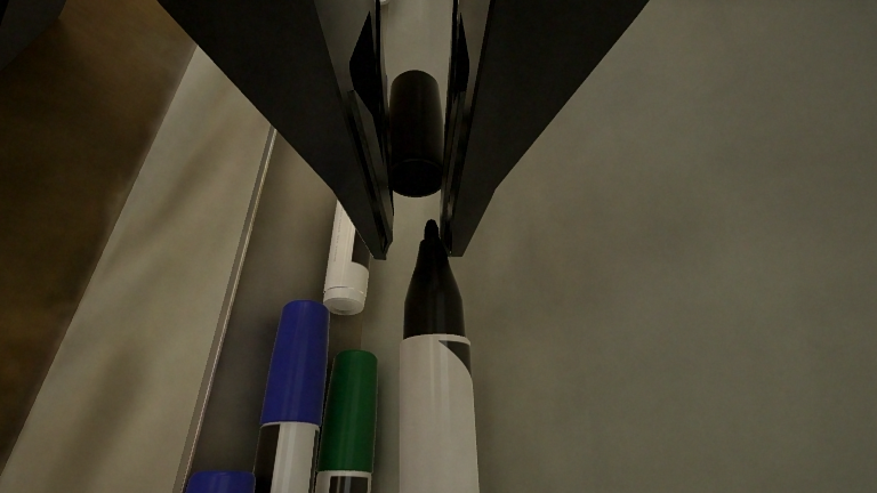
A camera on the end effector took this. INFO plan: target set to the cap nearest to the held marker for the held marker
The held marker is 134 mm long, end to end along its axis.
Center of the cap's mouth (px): (415, 178)
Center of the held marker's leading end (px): (431, 218)
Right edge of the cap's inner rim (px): (442, 178)
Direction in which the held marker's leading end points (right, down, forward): [-0.03, -0.91, 0.42]
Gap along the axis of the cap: 0.0119 m
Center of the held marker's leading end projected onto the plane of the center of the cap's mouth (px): (430, 185)
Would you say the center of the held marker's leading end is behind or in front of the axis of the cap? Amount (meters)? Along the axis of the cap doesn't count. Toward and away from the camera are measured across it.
0.0030 m behind
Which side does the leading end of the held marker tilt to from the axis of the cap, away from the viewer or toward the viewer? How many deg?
7° toward
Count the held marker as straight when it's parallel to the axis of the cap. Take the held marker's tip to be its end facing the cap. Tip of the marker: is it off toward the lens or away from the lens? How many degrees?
Toward the lens, 7°
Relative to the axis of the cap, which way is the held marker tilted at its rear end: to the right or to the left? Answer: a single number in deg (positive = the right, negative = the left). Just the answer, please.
1
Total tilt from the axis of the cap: 7°
